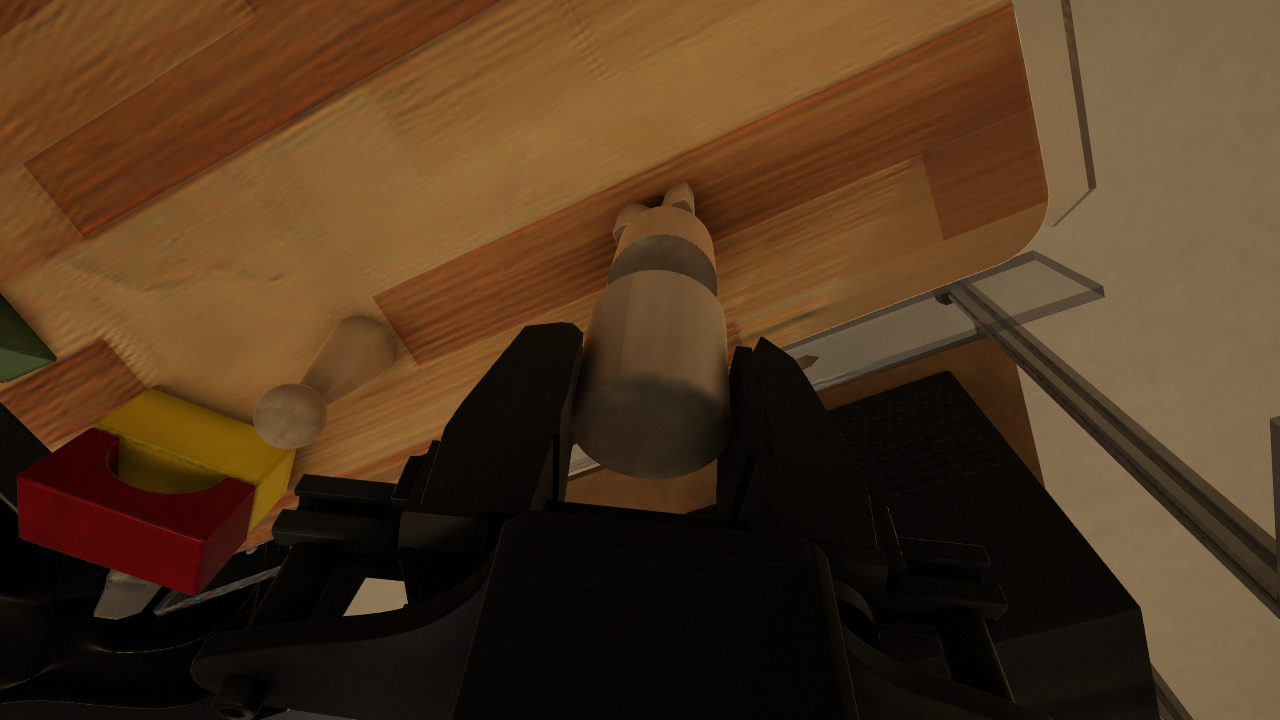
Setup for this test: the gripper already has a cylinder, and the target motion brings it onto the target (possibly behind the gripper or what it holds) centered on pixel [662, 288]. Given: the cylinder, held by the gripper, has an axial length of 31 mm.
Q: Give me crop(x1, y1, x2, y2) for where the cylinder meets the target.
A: crop(460, 120, 840, 500)
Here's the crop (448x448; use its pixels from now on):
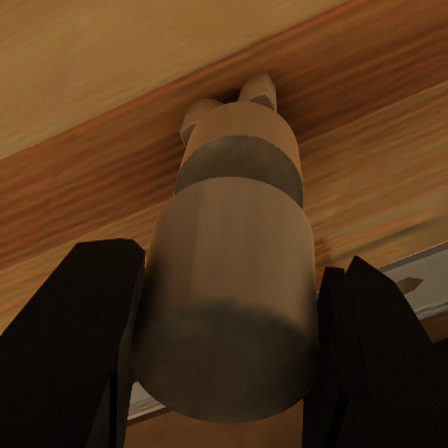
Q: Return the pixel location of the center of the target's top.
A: (238, 198)
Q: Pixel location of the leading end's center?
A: (232, 239)
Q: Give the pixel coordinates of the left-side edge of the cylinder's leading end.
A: (153, 233)
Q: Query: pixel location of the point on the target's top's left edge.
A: (173, 192)
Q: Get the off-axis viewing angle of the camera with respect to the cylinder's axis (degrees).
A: 39.3
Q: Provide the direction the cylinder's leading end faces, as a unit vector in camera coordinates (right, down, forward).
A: [0.07, -0.68, 0.73]
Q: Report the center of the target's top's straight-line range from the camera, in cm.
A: 16.5 cm
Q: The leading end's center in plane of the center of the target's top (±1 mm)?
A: no
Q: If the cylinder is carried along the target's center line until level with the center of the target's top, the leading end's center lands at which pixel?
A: (238, 184)
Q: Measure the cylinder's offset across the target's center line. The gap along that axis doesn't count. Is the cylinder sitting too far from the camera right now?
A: No
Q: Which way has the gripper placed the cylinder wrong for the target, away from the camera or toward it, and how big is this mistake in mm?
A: Toward the camera, 3.3 mm.
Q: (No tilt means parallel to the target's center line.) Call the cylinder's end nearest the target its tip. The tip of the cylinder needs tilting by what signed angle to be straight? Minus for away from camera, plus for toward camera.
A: -15.9°
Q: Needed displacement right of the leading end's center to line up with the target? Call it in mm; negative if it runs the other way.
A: 0.4
